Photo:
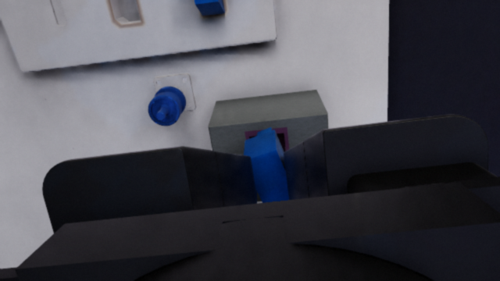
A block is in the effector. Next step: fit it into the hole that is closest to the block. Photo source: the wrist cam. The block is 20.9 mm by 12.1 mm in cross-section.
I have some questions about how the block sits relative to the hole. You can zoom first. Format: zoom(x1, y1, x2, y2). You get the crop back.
zoom(200, 70, 350, 220)
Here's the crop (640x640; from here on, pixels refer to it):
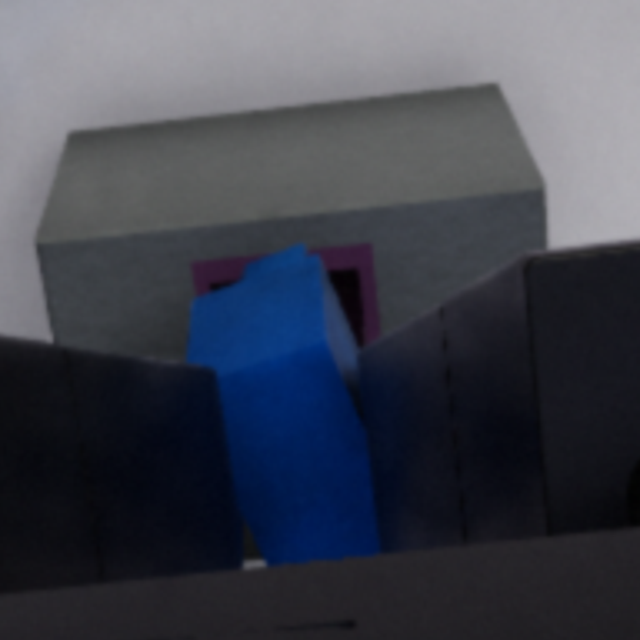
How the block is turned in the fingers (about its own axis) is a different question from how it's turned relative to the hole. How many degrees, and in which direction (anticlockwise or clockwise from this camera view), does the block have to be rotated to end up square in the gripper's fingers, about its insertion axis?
14°, clockwise
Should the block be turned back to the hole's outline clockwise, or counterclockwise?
clockwise
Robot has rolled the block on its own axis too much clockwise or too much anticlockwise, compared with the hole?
anticlockwise
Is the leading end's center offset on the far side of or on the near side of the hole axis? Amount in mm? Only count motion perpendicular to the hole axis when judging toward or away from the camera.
7 mm to the near side
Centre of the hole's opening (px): [297, 383]
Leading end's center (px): [296, 332]
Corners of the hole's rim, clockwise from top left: [209, 283], [359, 267], [380, 478], [238, 492]
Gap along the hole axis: 3 mm
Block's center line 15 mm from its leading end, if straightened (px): [300, 404]
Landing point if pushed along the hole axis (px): [295, 319]
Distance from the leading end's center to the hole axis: 7 mm
